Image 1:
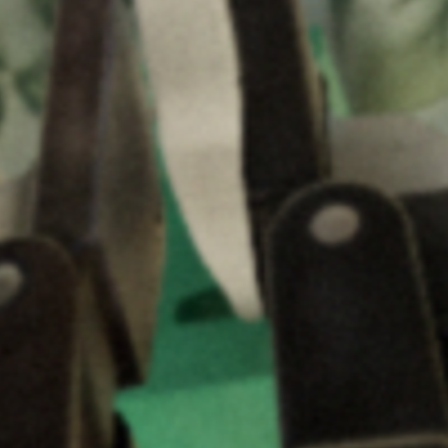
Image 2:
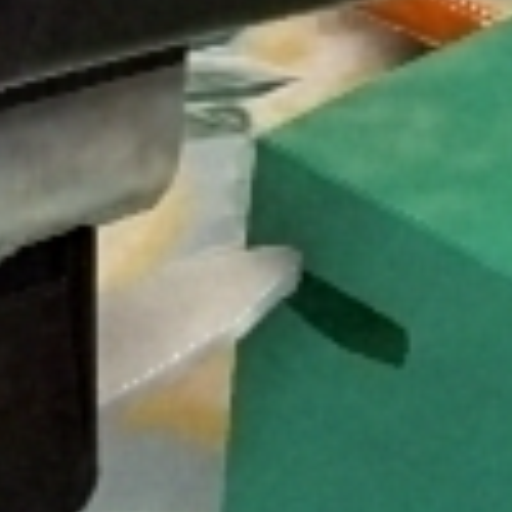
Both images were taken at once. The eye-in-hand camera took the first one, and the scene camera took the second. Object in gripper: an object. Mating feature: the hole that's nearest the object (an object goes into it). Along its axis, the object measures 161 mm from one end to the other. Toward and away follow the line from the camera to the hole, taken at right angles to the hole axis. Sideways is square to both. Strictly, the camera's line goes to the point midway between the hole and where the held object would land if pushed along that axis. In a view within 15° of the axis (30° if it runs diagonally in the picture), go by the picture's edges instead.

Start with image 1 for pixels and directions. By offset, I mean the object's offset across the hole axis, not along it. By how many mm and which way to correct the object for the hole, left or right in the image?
3 mm left
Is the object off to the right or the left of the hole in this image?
The right
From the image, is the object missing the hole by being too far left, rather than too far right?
No
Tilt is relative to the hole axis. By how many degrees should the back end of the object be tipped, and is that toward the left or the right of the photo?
7°, toward the left.
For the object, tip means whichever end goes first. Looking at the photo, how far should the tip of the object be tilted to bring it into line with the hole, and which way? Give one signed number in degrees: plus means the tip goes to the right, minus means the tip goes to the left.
7°
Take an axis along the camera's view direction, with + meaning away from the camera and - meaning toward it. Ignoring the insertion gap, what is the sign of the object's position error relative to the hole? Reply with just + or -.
-
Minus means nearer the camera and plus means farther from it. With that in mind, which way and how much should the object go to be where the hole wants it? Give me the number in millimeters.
+6 mm
